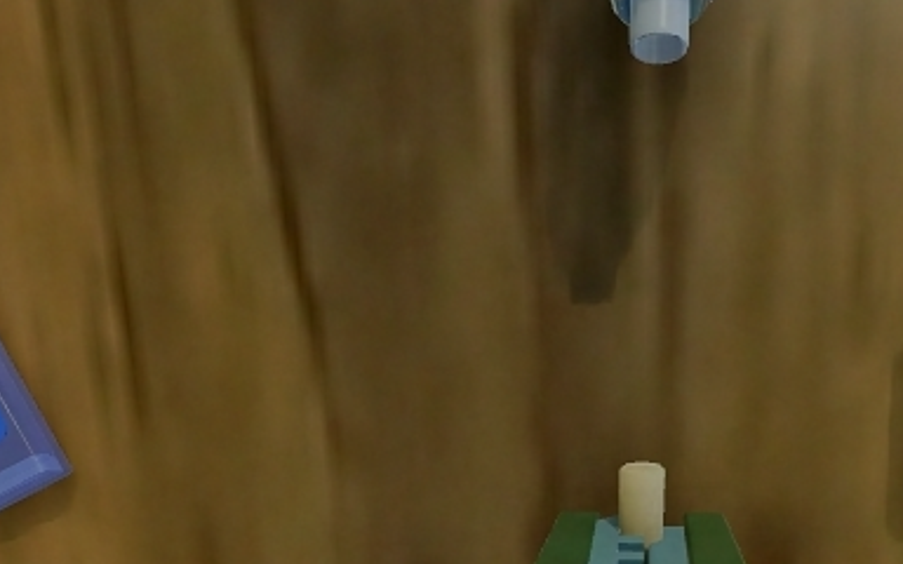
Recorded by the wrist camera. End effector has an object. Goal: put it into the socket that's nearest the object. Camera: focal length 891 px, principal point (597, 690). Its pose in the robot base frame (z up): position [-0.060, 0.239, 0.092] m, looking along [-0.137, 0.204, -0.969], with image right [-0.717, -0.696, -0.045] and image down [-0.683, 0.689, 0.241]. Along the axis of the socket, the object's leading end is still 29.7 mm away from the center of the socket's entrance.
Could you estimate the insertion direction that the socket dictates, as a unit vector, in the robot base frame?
[0.69, -0.72, -0.09]
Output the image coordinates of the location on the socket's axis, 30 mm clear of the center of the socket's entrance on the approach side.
(652, 469)
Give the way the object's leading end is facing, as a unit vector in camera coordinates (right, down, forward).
[-0.01, -0.89, -0.46]
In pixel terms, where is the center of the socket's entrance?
(659, 48)
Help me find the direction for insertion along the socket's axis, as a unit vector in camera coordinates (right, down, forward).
[0.01, -0.99, -0.15]
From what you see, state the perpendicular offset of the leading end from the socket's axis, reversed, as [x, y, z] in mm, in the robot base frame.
[-0.5, -0.6, 0.8]
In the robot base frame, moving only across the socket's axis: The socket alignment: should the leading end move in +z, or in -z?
+z
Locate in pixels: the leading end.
(642, 466)
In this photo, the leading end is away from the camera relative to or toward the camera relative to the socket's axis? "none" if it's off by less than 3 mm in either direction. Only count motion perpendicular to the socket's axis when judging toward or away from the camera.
none
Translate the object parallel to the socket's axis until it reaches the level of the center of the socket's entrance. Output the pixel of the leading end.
(647, 55)
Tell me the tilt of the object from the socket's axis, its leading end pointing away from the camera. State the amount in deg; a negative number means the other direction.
-18.8
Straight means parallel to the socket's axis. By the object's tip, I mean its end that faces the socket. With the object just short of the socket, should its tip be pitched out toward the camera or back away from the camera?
Back away from the camera
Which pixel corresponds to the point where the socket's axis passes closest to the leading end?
(652, 465)
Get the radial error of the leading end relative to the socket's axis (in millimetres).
1 mm
